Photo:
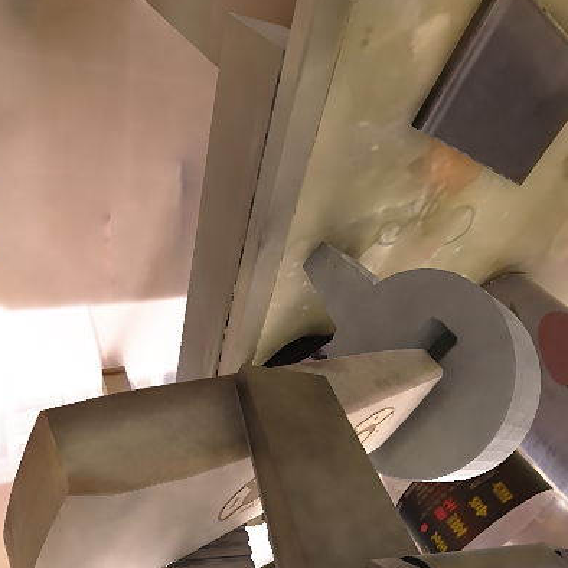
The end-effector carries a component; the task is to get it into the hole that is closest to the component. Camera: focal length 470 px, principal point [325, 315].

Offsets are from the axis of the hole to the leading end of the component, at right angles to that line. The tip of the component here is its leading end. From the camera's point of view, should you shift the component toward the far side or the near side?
The far side

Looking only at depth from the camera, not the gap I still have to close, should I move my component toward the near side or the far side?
Toward the far side.

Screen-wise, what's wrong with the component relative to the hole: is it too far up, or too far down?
It's too far down on the screen.

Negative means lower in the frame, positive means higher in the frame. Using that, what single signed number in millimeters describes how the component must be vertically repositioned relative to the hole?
+13 mm

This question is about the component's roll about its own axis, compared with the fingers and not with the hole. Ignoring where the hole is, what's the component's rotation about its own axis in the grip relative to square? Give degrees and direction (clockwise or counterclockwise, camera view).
1.9° clockwise

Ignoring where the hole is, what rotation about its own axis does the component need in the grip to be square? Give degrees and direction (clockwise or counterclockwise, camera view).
1.9° counterclockwise

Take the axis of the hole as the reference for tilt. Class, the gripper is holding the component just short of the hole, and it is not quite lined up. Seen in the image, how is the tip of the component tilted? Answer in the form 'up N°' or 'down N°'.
up 17.1°

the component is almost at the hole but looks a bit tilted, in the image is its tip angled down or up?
its tip is angled up.

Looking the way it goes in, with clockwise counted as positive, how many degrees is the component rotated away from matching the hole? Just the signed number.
+1.7
